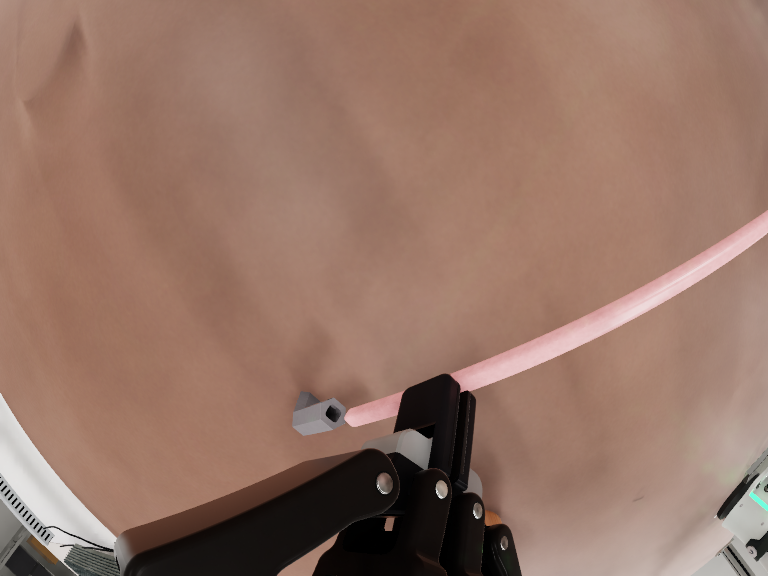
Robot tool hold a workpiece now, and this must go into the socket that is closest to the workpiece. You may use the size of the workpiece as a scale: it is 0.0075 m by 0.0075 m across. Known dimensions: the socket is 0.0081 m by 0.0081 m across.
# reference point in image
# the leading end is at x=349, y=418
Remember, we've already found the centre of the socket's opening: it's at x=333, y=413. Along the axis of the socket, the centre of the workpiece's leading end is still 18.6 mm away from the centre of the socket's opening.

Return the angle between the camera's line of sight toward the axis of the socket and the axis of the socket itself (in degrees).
33.5
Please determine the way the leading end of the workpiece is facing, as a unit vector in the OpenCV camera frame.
[-0.70, 0.45, 0.55]
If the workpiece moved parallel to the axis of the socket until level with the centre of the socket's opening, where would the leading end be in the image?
x=328, y=423
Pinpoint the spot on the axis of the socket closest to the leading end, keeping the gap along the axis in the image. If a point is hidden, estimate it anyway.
x=354, y=407
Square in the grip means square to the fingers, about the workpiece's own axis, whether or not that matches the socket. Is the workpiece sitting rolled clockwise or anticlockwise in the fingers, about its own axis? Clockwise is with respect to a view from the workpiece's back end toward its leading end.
clockwise
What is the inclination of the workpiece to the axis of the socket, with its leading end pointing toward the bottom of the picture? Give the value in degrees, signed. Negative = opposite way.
+0.8
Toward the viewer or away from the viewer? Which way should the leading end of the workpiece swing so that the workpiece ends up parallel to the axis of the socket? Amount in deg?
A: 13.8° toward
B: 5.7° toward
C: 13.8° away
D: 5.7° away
D
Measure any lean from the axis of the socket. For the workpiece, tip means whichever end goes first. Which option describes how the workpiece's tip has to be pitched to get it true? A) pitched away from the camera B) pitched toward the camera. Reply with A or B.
A
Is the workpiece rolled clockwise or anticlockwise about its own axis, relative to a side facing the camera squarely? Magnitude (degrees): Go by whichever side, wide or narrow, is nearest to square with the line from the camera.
35.7° anticlockwise
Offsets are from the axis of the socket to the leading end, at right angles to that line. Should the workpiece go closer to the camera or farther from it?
Farther
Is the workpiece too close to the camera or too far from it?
Too close
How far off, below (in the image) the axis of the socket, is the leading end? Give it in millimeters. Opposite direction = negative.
+5
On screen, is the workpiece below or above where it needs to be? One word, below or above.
below
